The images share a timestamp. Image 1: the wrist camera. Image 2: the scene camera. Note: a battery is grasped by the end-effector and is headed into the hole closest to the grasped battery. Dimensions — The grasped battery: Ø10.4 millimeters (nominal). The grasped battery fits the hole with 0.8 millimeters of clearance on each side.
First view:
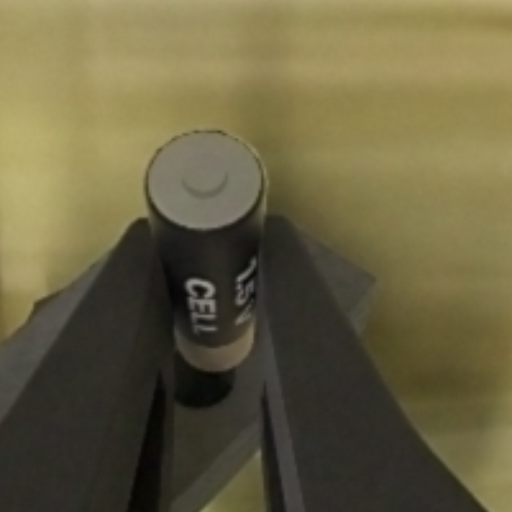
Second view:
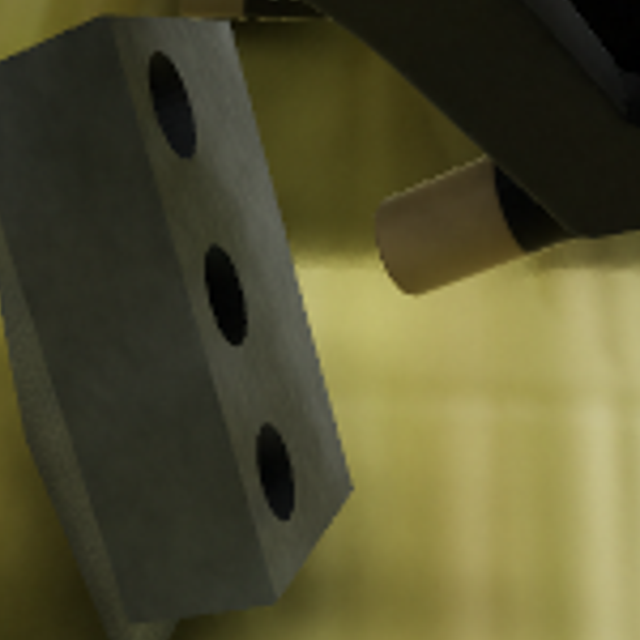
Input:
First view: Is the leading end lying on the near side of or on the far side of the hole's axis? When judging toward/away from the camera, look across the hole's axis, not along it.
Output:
near side
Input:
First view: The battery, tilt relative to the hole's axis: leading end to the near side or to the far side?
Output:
far side
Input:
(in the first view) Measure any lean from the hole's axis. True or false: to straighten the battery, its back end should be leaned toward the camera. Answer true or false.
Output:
false
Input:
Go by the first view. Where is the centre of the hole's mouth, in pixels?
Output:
(199, 375)
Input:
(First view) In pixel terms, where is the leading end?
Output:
(214, 336)
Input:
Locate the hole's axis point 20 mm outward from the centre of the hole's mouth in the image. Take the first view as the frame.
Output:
(187, 316)
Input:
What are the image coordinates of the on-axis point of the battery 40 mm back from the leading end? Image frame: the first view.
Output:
(205, 197)
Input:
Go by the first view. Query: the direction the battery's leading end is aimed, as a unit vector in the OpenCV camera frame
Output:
[0.02, 0.58, 0.82]
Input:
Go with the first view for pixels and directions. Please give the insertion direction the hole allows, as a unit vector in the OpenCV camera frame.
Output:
[0.06, 0.71, 0.70]
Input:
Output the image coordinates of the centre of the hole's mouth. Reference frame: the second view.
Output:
(226, 295)
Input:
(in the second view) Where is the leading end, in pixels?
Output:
(396, 250)
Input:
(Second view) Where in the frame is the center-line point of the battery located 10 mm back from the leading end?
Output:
(493, 211)
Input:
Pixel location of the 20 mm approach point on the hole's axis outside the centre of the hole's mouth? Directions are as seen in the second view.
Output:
(403, 244)
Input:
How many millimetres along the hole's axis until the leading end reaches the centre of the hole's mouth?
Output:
20.2 mm
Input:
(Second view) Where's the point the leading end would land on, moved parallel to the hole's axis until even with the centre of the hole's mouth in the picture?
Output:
(212, 303)
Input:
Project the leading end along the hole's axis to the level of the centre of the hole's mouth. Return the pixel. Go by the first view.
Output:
(222, 393)
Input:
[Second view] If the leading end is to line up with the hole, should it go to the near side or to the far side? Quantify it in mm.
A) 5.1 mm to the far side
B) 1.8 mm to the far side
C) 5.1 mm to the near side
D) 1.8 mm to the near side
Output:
A
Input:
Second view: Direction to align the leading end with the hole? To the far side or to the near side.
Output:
far side
